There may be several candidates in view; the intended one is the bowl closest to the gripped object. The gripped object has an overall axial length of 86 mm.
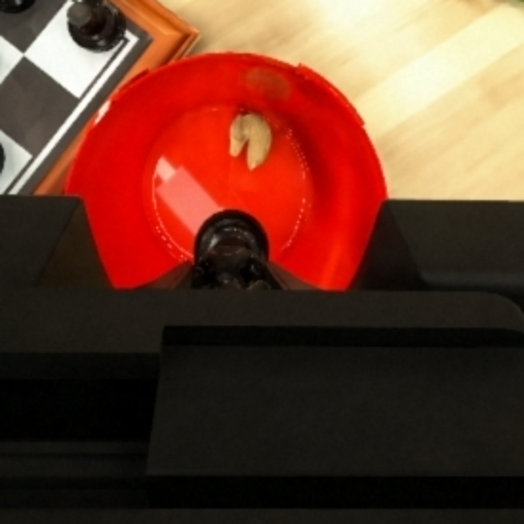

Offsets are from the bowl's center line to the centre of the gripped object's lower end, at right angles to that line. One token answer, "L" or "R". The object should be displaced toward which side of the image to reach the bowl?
L
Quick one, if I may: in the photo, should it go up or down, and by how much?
Up, 12.5 mm
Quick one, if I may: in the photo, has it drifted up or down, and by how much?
Down, 12.5 mm
